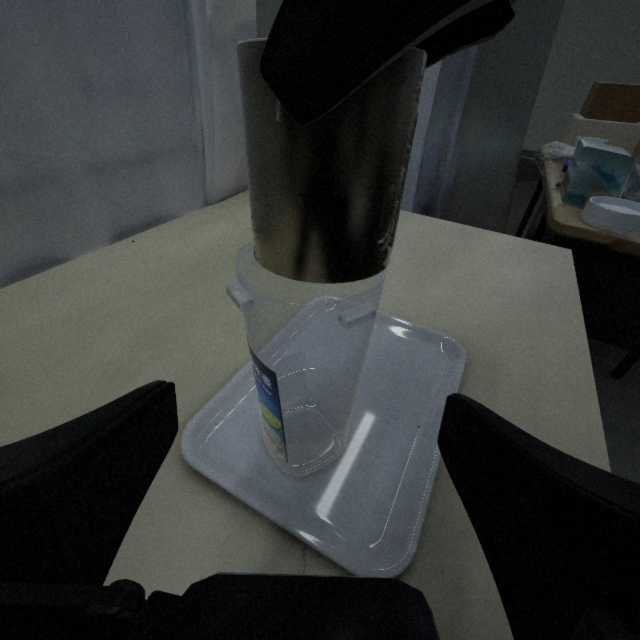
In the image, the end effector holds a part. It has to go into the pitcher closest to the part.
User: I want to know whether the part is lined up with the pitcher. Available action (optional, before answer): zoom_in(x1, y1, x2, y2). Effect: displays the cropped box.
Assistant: zoom_in(180, 100, 470, 390)
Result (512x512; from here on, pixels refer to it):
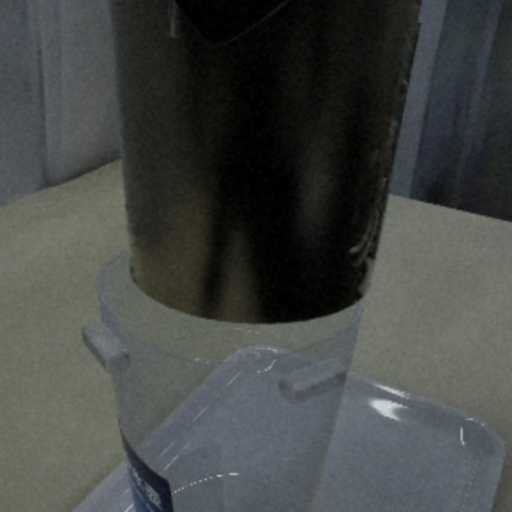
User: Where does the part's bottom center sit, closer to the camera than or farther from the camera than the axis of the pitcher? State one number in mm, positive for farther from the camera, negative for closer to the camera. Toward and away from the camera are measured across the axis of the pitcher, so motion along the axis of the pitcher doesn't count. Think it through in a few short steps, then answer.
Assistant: Bottom at (251, 268), pitcher at (229, 282)
Gap along the axis ≈ 6.4 mm
Pushed straight in, it lands at (250, 287)
Its miss has a component of 3.9 px closer to the camera
Scale that way ≈ 1.61 px/mm
Offset = 3.9 / 1.61 = 2.4 mm
Answer: -2.4
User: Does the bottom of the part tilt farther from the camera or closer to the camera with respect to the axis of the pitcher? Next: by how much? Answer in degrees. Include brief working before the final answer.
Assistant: If it were straight, the part would be seen about 63° from end-on
It's seen about 67° from end-on
Its rear end leans 67 - 63 = 4° farther from the camera, so its bottom points closer to the camera
Answer: 4° closer
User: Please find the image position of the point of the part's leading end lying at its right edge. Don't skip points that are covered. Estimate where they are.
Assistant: (370, 273)
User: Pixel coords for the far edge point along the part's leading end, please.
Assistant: (251, 227)
